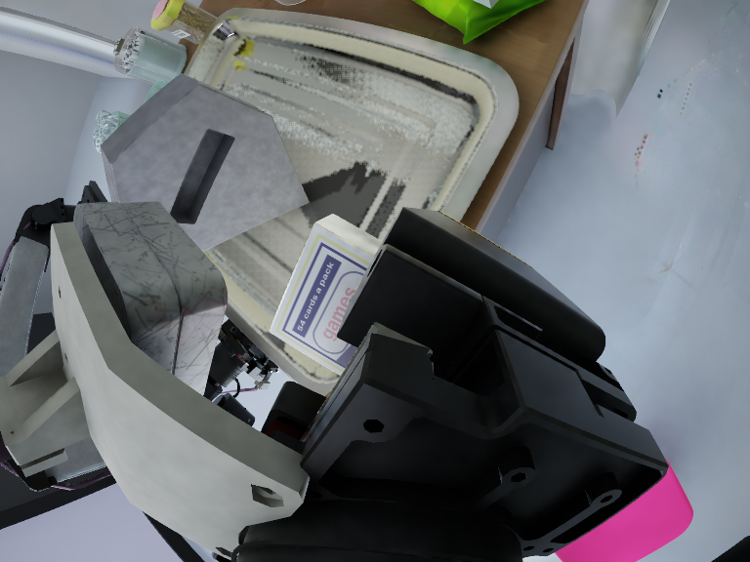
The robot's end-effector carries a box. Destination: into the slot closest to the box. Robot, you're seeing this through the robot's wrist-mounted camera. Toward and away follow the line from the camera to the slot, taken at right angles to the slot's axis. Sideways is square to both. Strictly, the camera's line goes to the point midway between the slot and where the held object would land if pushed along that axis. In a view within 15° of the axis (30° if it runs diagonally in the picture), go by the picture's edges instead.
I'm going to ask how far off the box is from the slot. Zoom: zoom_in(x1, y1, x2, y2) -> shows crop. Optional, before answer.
zoom_in(140, 60, 460, 380)
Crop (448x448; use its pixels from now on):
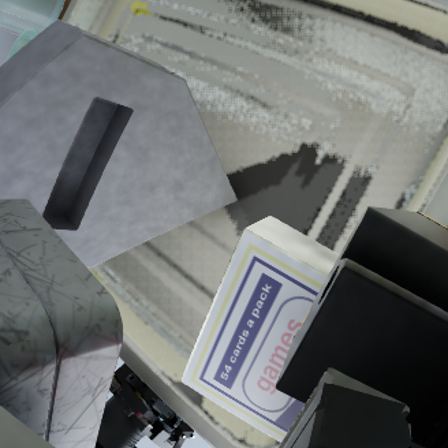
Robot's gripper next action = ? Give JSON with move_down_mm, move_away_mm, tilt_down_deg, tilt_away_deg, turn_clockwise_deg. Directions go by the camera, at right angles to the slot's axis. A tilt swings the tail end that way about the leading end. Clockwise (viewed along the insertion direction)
{"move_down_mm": -0.1, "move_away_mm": 0.2, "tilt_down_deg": 11, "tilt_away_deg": -14, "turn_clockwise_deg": 8}
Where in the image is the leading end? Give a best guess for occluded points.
(220, 300)
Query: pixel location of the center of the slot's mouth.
(83, 167)
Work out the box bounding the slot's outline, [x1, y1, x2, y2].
[37, 95, 134, 230]
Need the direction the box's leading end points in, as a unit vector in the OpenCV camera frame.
[-0.86, -0.50, 0.02]
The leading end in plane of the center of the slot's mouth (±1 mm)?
No
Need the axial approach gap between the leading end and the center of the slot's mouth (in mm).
86.2 mm
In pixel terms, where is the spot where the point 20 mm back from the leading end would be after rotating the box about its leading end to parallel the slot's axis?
(267, 343)
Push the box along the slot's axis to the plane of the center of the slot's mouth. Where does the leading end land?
(83, 167)
